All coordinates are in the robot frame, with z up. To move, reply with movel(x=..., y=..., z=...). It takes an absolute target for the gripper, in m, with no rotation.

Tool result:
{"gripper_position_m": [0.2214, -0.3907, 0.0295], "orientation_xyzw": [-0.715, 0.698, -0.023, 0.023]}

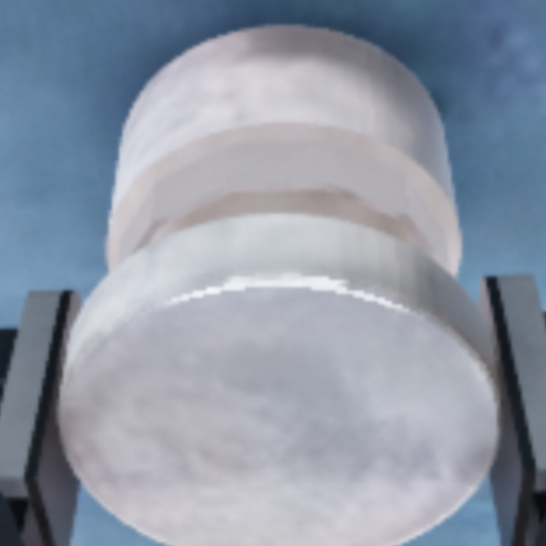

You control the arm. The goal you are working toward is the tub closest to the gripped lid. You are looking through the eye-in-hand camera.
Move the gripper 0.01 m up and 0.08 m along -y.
movel(x=0.2214, y=-0.4707, z=0.0395)
